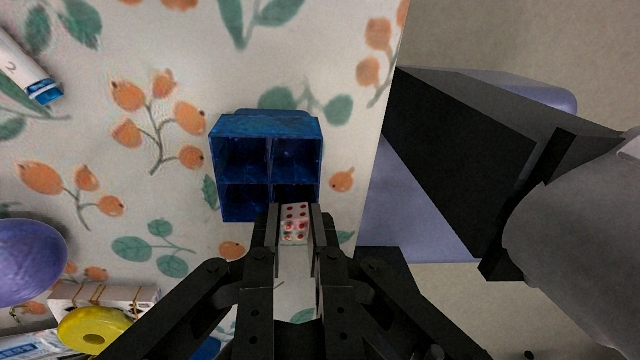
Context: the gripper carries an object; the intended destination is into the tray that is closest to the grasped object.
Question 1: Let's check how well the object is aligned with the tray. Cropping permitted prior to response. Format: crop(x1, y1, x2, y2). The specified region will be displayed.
crop(240, 160, 340, 260)
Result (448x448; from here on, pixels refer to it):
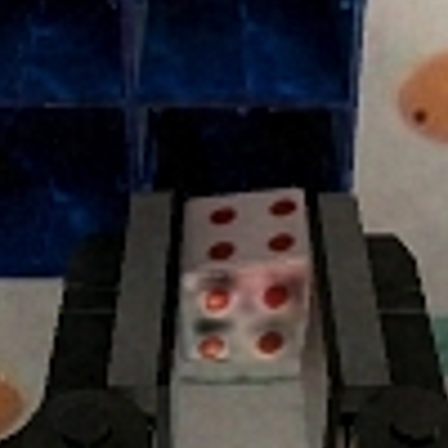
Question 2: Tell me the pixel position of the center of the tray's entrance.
(241, 194)
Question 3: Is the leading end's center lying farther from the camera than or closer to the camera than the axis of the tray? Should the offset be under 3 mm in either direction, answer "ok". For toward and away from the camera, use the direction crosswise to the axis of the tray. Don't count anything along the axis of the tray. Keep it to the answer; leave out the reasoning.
ok
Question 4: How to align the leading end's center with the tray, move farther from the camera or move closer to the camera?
farther
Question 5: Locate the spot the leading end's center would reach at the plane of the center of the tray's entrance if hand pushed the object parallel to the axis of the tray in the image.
(242, 182)
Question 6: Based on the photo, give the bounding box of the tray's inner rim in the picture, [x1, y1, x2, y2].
[135, 108, 348, 274]
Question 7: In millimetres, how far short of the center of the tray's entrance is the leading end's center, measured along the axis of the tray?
12 mm
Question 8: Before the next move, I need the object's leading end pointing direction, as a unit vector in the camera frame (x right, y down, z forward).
[-0.10, -0.53, 0.84]
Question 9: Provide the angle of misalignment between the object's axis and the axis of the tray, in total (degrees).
0.7°
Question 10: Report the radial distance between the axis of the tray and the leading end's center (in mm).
2 mm
